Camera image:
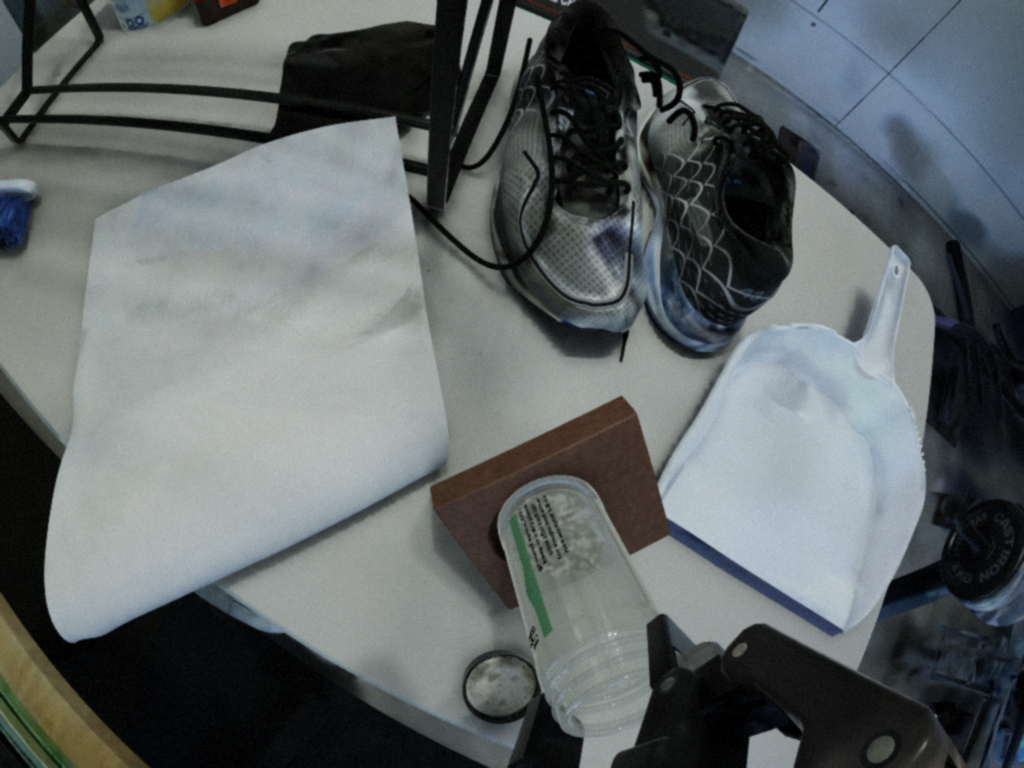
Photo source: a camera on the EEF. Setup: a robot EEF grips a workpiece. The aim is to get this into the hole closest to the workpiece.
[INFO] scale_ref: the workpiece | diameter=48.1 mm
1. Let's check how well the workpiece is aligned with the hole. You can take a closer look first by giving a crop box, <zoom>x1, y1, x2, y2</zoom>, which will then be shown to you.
<zoom>340, 310, 750, 720</zoom>
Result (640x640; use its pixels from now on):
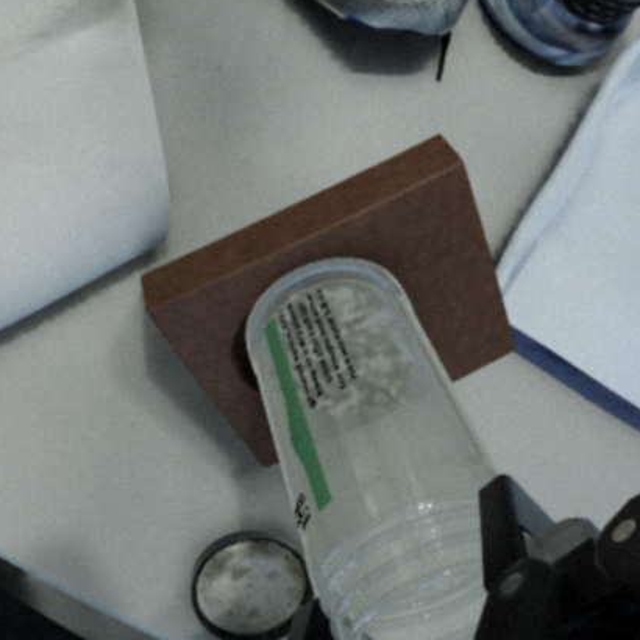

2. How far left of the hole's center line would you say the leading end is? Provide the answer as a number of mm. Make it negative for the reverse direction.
-5.9

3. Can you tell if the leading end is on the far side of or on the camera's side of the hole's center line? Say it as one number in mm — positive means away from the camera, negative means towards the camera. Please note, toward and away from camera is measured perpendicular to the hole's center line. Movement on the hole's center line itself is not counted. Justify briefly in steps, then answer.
Leading end at [326, 321], hole at [312, 341]
Gap along the axis ≈ 2.0 mm
Pushed straight in, it lands at [324, 317]
Its miss has a component of 18.3 px towards the camera
Scale that way ≈ 2.34 px/mm
Offset = 18.3 / 2.34 = 7.8 mm
Answer: -7.8

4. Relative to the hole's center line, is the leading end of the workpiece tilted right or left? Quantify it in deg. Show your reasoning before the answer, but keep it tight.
Leading end at [326, 321]
50 mm back along its center line: [377, 449]
If it were straight, that would be at [381, 452]
The difference has a component of 2.8 px left
At about 4.12 px/mm, that's 2.8 / 4.12 = 0.7 mm
Its rear end leans asin(0.7 / 50) = 1° that way, so its leading end points right
Answer: right, 1°

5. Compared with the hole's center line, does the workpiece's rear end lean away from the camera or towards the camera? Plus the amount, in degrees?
towards, 2°

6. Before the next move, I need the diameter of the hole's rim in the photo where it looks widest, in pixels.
165 px

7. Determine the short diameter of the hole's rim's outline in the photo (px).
113 px

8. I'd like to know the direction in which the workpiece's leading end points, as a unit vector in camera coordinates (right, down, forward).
[-0.19, -0.42, 0.89]

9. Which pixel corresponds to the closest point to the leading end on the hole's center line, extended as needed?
[314, 346]
